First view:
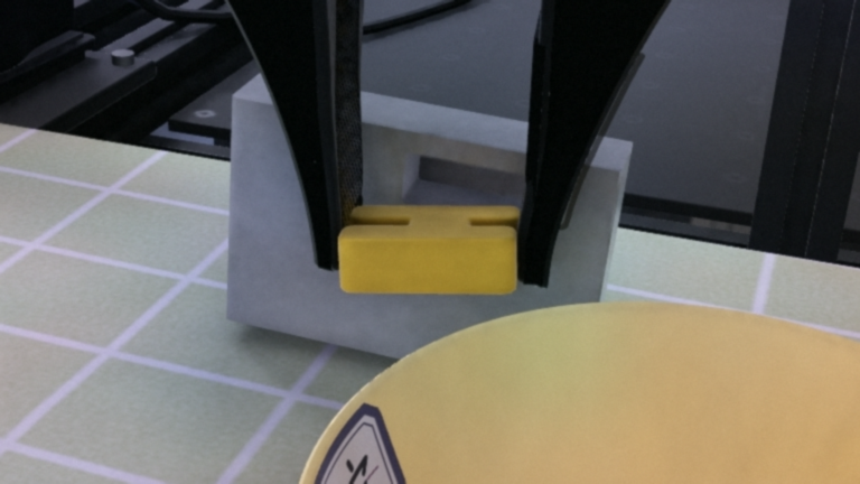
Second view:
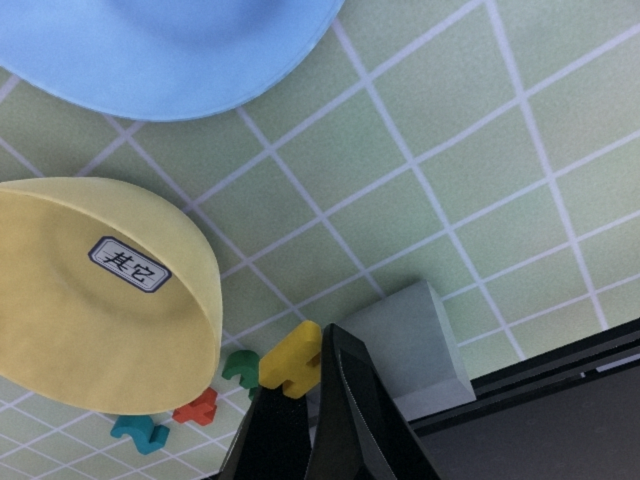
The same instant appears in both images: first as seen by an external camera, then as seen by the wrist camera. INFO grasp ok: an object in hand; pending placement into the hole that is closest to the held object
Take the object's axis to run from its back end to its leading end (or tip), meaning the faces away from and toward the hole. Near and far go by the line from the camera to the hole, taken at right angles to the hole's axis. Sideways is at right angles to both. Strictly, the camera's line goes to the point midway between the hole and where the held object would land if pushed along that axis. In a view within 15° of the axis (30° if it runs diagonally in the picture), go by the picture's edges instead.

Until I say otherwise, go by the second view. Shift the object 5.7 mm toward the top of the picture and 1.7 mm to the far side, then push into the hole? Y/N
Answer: No. That move goes the wrong way. Tilt the object's back end 12° toward the top of the picture, pivoting on its leading end. Twist it 8° clockwise, as seen from its back end. Move the object 5.7 mm toward the bottom of the picture and 1.7 mm to the far side. Then push it straight in.
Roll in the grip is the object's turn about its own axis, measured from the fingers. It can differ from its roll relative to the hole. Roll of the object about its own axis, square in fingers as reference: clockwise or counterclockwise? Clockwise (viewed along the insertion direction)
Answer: Counterclockwise
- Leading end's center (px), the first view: (437, 230)
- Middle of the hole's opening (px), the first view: (482, 193)
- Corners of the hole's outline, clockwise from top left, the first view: (405, 151), (566, 183), (558, 234), (401, 202)
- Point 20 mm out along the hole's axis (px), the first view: (459, 231)
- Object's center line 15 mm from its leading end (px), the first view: (430, 254)
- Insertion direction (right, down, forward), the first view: [0.26, -0.42, 0.87]
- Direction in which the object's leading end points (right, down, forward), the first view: [0.10, -0.31, 0.94]
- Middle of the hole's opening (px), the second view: (332, 396)
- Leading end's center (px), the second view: (320, 369)
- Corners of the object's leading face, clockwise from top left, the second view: (295, 378), (344, 338), (349, 359), (297, 400)
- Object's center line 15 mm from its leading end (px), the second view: (294, 357)
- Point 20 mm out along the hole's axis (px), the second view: (305, 374)
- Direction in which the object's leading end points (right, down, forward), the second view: [0.73, 0.51, 0.45]
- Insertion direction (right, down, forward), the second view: [0.62, 0.68, 0.40]
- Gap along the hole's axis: 16.1 mm
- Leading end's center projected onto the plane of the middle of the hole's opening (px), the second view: (342, 387)
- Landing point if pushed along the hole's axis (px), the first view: (456, 199)
